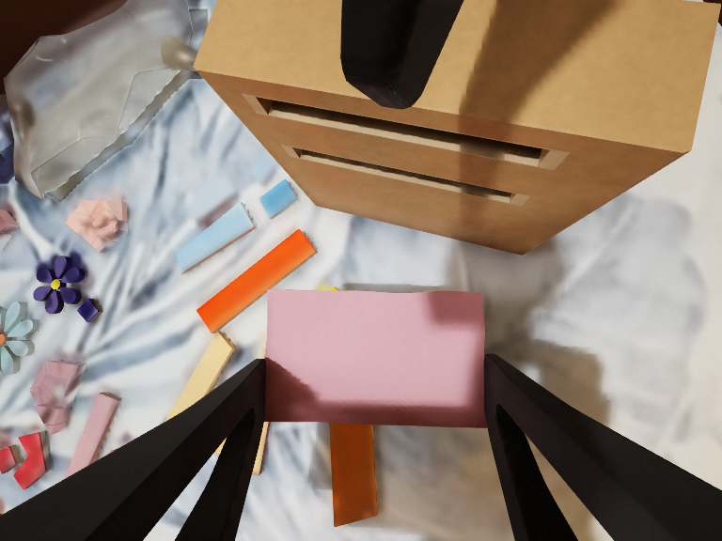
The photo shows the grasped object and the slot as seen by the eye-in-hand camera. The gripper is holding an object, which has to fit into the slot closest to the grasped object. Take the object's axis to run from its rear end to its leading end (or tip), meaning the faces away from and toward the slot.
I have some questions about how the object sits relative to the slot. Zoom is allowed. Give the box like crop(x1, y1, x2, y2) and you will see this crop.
crop(230, 80, 660, 510)
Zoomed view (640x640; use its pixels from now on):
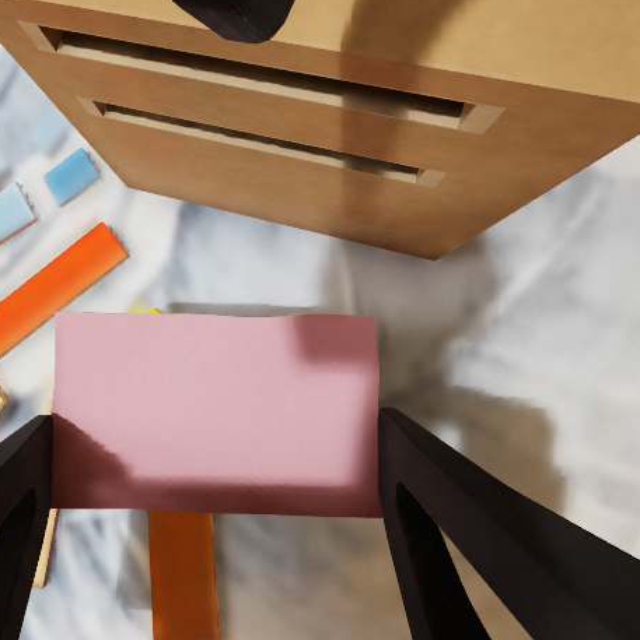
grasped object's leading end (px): (212, 312)
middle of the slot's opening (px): (248, 140)
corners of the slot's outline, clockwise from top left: (91, 100), (425, 169), (415, 183), (103, 116)
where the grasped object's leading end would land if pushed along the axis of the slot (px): (261, 143)
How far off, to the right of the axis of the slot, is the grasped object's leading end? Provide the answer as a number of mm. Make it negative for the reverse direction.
2.8
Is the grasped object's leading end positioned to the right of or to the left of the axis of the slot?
right
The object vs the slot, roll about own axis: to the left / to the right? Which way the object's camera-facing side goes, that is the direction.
right
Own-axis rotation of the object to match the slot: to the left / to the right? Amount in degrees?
left, 7°
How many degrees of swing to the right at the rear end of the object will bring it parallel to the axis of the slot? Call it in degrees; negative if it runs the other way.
-16
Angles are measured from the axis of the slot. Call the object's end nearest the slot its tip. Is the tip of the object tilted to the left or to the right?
The tip is tilted to the left.
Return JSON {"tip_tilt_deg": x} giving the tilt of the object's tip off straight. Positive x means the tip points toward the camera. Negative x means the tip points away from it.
{"tip_tilt_deg": 4}
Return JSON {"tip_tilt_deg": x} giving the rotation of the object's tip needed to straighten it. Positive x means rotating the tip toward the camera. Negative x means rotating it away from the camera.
{"tip_tilt_deg": -4}
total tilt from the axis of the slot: 16°
